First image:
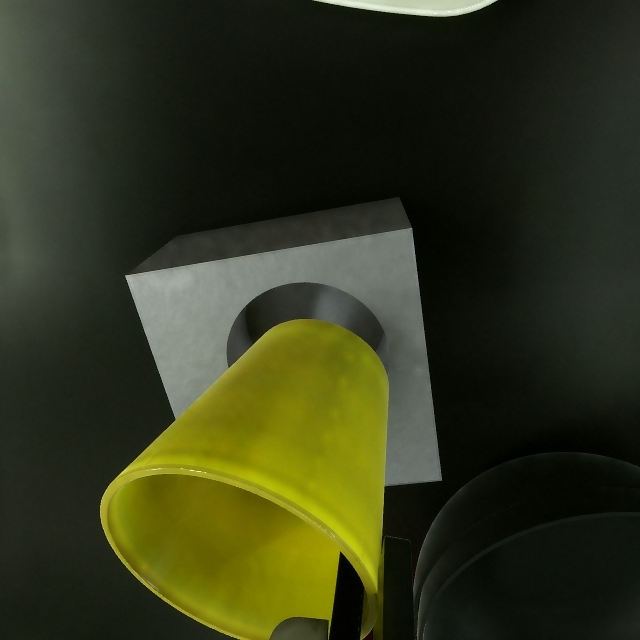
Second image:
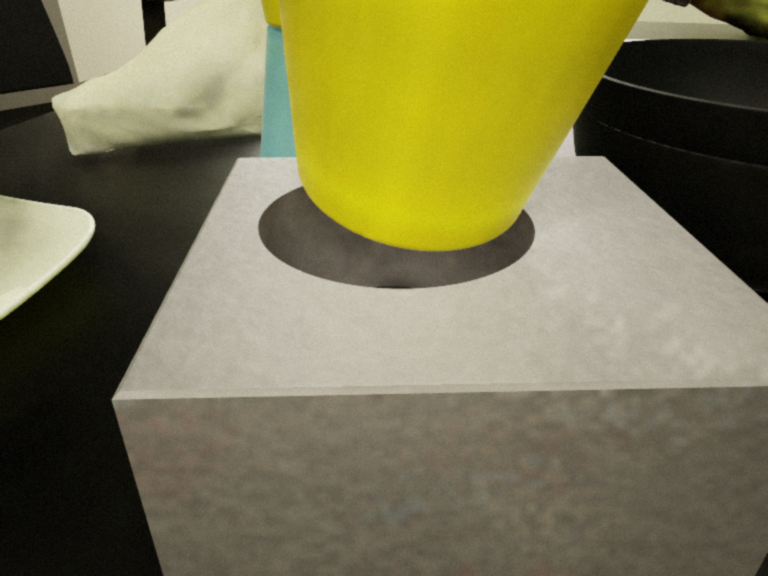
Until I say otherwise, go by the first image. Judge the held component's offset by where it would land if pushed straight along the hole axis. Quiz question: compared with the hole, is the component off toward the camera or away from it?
Away from it
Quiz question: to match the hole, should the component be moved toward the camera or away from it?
Toward it
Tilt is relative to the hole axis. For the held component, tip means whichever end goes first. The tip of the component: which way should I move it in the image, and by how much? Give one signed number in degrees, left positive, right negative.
11°
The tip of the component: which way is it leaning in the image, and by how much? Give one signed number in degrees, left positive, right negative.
-11°
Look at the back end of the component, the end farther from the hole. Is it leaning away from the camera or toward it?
Away
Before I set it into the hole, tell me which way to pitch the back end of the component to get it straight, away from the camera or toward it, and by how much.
Toward the camera by 12°
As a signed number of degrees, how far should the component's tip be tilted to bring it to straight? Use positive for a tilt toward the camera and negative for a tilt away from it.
-12°
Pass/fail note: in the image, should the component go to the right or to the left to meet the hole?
To the left
